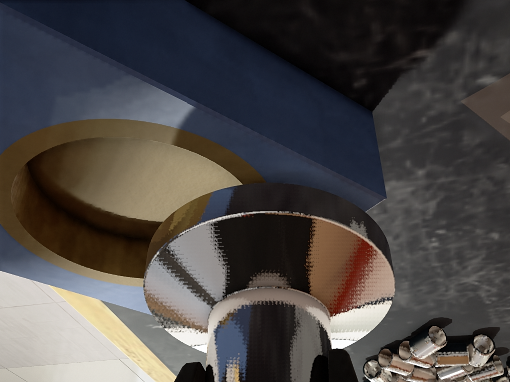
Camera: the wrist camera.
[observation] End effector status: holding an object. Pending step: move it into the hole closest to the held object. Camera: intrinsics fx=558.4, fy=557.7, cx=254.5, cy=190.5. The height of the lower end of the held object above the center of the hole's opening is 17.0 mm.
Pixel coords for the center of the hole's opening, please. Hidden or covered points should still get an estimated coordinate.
(138, 219)
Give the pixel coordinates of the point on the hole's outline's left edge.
(13, 210)
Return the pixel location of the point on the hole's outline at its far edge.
(142, 278)
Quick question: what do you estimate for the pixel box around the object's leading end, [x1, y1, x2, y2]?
[147, 182, 390, 336]
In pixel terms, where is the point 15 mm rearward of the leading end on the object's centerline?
(268, 325)
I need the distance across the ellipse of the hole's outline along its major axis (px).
249
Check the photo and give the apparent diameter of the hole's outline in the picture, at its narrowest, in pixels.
138
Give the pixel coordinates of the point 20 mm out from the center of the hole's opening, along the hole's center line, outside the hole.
(126, 289)
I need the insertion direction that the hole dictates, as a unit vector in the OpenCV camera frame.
[0.01, -0.79, 0.61]
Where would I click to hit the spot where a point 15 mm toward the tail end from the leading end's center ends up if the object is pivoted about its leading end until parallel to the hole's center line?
(268, 330)
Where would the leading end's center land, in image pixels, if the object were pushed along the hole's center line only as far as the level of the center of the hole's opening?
(268, 211)
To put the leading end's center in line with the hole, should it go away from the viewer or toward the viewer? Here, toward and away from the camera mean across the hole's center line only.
away
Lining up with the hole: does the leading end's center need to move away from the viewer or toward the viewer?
away
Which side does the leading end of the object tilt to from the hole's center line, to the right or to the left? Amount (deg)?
1° right
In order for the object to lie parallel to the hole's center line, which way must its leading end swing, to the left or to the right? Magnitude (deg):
1° left
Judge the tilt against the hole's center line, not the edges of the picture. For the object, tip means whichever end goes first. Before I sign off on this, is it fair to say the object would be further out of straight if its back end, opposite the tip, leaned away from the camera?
No
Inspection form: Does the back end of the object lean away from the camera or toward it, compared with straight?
The back end leans 9° toward the camera.
